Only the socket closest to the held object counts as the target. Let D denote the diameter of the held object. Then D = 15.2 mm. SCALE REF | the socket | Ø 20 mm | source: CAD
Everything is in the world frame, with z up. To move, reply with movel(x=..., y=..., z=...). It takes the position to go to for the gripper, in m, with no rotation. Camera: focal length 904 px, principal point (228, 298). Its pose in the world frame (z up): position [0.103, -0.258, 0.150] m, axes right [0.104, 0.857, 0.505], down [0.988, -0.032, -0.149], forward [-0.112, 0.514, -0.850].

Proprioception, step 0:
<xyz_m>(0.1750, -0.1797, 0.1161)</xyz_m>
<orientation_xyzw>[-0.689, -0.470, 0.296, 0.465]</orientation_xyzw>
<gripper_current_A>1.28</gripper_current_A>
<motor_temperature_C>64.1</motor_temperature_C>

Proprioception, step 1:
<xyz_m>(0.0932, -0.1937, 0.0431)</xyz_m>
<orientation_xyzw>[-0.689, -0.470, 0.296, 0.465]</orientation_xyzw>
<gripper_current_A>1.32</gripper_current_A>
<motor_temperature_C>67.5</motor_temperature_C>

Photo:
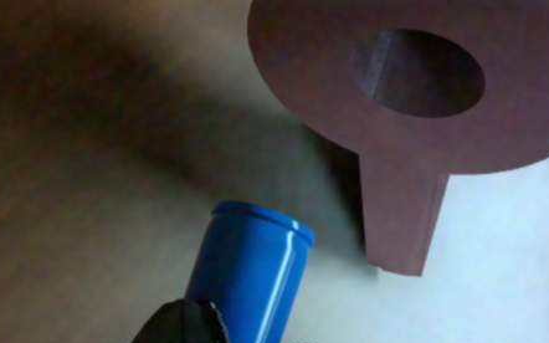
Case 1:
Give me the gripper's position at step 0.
(0.1750, -0.1797, 0.1161)

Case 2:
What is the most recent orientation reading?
[-0.689, -0.470, 0.296, 0.465]
